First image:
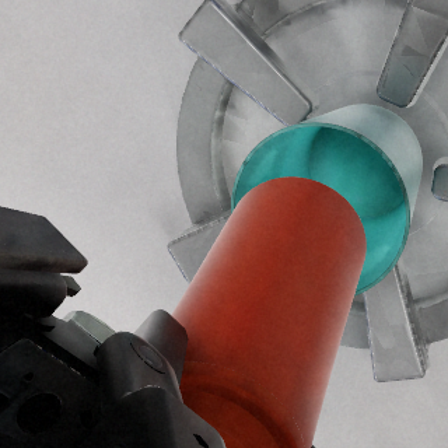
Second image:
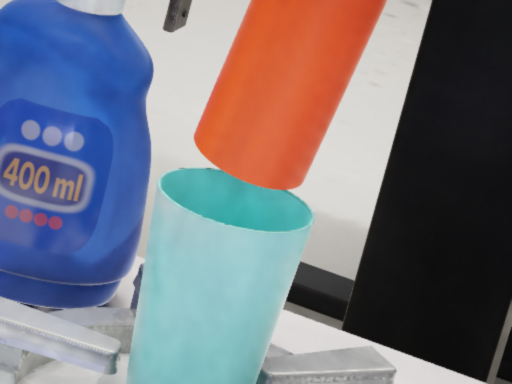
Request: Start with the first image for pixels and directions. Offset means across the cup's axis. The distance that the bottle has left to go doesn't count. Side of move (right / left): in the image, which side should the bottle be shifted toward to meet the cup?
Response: Right
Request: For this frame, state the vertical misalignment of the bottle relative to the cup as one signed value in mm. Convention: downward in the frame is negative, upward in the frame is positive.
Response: -3 mm
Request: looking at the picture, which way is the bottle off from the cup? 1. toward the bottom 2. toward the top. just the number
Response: 1
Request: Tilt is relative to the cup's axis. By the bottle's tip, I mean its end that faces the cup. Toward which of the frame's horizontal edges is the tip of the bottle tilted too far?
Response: Toward the top edge
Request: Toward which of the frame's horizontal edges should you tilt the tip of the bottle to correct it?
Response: Toward the bottom edge
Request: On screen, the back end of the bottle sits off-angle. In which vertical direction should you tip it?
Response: Up
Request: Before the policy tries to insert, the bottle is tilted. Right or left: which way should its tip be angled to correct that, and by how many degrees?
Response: Right, 3 degrees
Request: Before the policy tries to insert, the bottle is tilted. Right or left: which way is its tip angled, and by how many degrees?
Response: Left, 3 degrees
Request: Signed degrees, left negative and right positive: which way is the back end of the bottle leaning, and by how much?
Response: +3°
